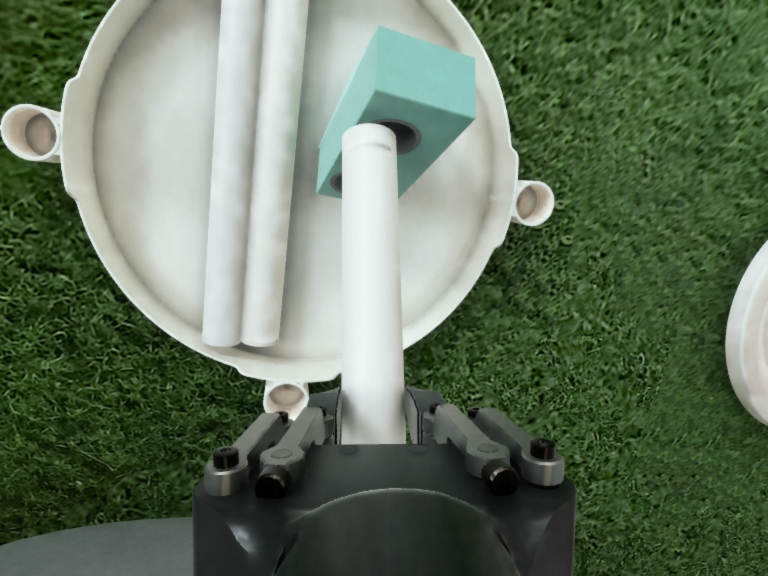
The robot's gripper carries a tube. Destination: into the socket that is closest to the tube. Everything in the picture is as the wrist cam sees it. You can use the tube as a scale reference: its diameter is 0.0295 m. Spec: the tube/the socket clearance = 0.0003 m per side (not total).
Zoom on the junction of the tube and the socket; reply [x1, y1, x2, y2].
[190, 100, 490, 400]
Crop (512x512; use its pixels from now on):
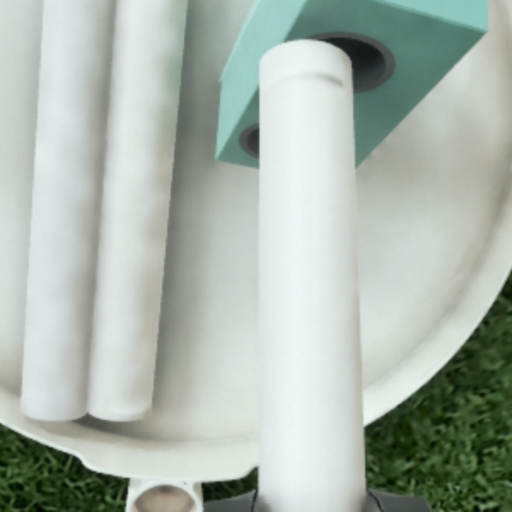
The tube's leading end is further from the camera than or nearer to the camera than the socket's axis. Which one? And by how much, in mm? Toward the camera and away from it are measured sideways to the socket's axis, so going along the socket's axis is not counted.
Nearer, 7.5 mm
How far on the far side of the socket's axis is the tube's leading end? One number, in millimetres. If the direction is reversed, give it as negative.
-7.5
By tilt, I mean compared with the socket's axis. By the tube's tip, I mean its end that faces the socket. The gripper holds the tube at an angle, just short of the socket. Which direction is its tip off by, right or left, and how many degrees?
Left, 3 degrees
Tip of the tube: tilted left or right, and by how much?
Left by 3°
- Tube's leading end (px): [305, 66]
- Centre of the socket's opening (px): [340, 64]
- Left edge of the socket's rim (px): [295, 62]
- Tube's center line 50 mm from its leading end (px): [307, 211]
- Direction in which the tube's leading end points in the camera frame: [-0.02, -0.96, 0.27]
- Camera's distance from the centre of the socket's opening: 28.5 cm
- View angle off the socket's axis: 57 deg
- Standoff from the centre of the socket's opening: 6.2 mm
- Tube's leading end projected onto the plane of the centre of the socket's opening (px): [306, 49]
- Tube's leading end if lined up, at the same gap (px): [340, 81]
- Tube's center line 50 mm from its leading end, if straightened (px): [298, 211]
